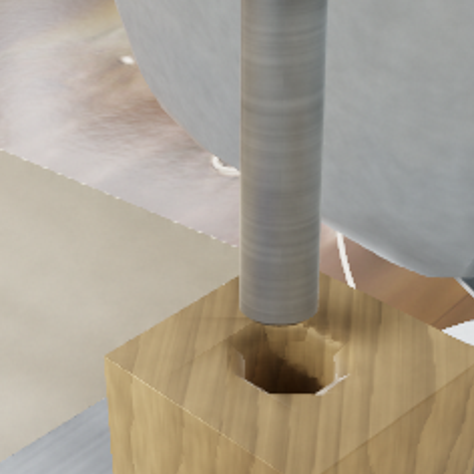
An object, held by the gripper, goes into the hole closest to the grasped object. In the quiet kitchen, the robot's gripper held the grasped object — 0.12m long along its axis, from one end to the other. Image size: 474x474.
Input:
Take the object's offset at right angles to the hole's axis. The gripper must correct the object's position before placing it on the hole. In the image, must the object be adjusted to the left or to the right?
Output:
To the right
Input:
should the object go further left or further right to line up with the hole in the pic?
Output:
further right
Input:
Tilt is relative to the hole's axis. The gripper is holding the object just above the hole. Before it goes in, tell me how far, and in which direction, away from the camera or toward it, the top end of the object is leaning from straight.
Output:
10 degrees, away from the camera
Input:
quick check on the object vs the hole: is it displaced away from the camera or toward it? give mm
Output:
away from the camera, 1.4 mm
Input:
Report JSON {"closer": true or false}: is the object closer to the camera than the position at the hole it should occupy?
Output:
{"closer": false}
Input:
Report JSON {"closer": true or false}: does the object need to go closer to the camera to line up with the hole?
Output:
{"closer": true}
